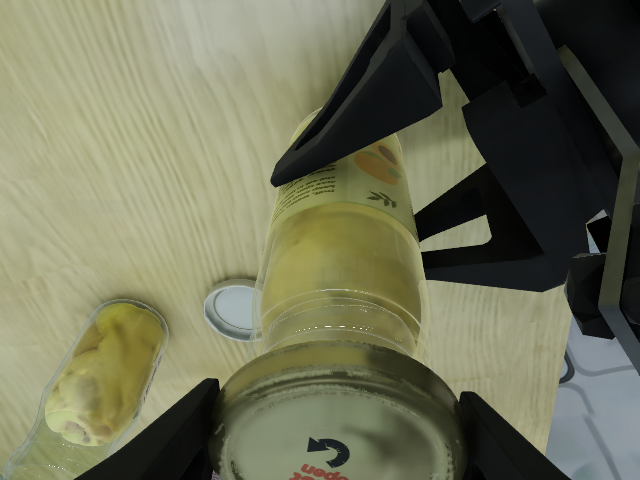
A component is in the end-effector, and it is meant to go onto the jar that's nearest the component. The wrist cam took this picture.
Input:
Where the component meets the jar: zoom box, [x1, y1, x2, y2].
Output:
[140, 110, 510, 480]
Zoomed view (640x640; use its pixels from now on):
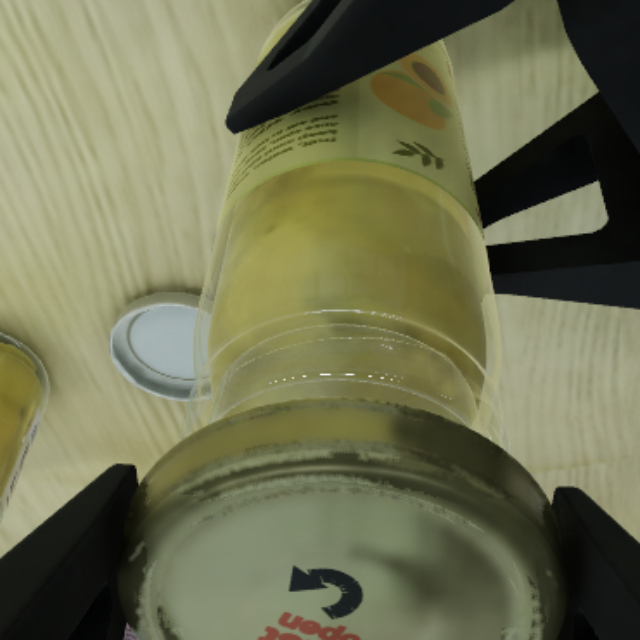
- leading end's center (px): (340, 557)
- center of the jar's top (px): (342, 482)
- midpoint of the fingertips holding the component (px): (342, 510)
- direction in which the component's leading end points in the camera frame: [0.05, -0.50, 0.86]
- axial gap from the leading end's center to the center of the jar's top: 18 mm
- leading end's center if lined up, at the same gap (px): (339, 596)
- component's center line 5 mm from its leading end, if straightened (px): (339, 594)
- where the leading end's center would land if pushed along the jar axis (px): (343, 441)
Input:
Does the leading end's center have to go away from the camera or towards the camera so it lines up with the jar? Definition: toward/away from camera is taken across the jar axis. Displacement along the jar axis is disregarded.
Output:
away
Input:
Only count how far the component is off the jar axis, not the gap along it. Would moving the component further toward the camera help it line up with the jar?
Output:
No
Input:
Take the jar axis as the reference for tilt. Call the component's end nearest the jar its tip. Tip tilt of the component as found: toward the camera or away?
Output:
As found, the tip is tilted 7° away from the camera.
